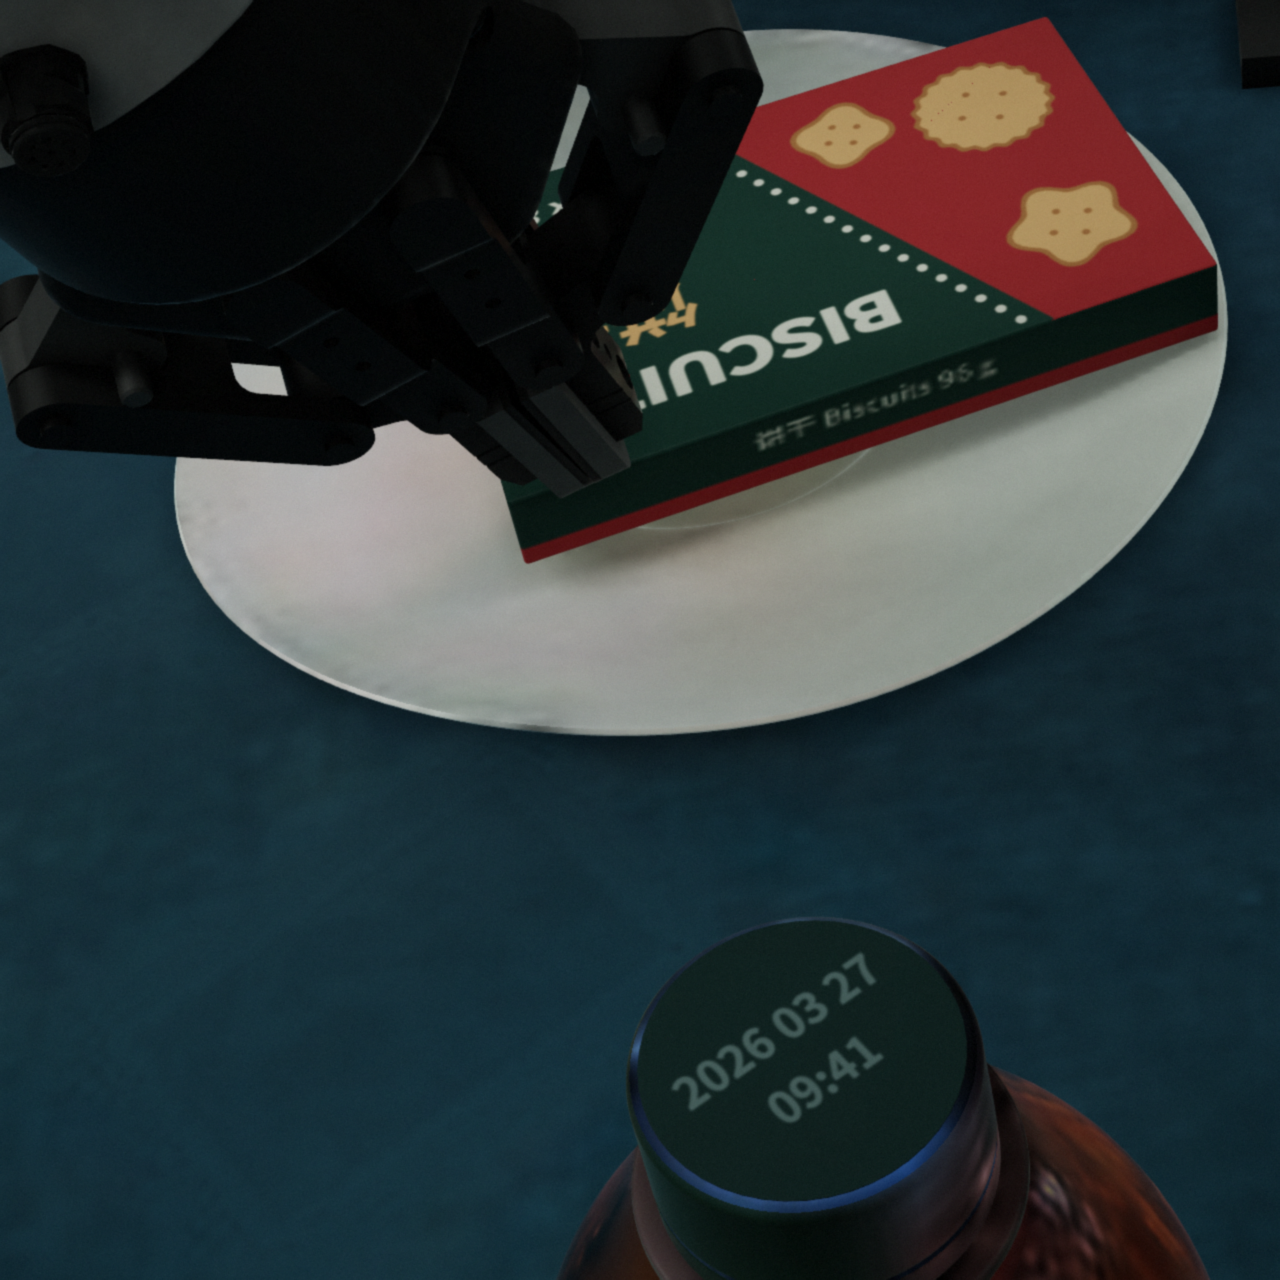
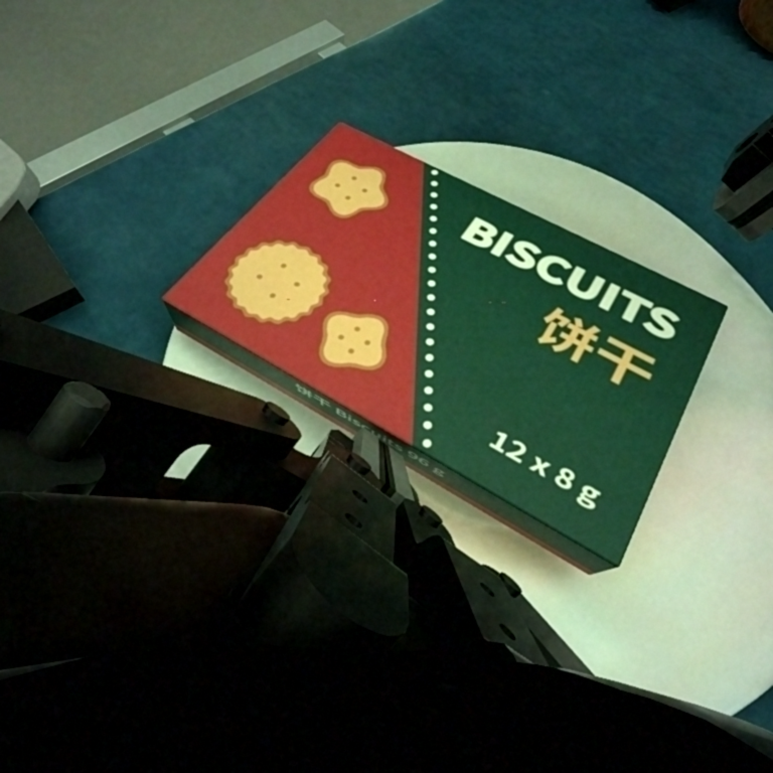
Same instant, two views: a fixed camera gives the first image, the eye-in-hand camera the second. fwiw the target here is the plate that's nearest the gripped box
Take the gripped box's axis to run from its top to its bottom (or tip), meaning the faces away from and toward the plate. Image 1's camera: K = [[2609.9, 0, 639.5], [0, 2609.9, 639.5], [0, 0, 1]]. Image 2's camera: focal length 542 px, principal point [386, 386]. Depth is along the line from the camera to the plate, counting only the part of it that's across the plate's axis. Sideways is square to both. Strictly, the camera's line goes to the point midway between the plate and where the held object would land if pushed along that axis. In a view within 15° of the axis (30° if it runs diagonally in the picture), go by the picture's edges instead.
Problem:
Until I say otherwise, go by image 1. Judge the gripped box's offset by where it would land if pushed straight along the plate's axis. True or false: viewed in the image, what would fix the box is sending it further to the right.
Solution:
False
